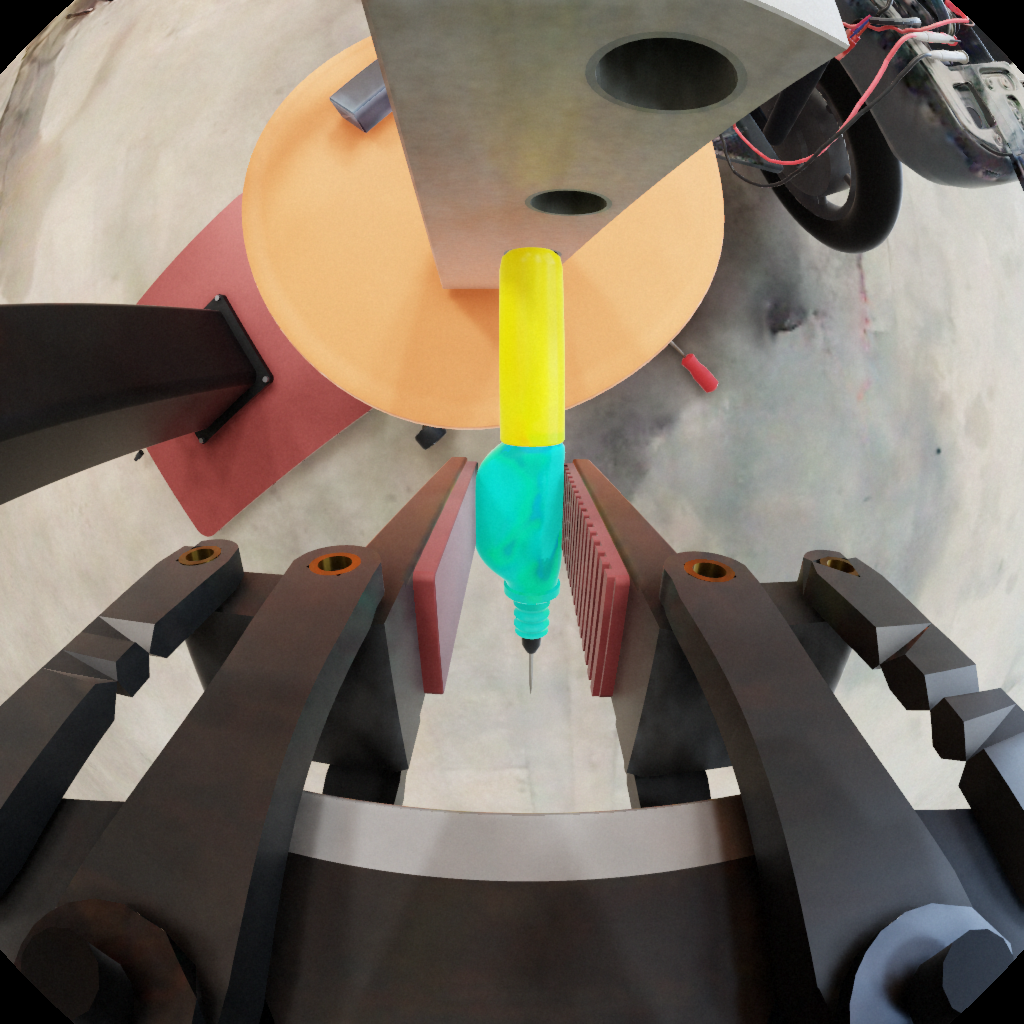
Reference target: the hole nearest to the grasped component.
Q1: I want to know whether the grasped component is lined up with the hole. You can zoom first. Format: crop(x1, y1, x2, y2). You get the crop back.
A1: crop(320, 140, 630, 450)
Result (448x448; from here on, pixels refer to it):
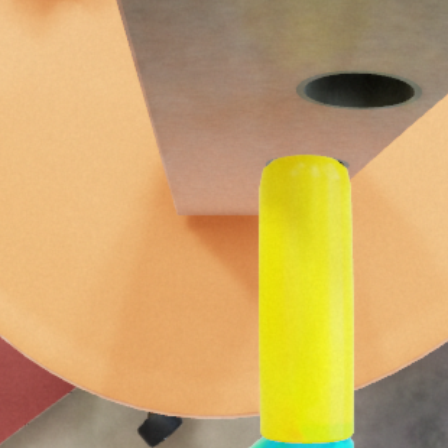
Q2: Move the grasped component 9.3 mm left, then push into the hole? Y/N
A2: No. That move goes the wrong way. Move the grasped component 9.3 mm right. Then slide it straight in.
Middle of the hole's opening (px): [359, 91]
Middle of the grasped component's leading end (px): [304, 158]
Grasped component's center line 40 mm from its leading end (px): [306, 383]
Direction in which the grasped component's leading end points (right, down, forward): [-0.01, -0.94, -0.33]
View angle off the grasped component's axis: 77 deg
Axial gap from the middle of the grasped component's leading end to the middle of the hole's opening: 13.0 mm
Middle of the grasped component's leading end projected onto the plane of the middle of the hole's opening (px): [305, 90]
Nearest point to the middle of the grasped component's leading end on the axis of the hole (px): [359, 159]
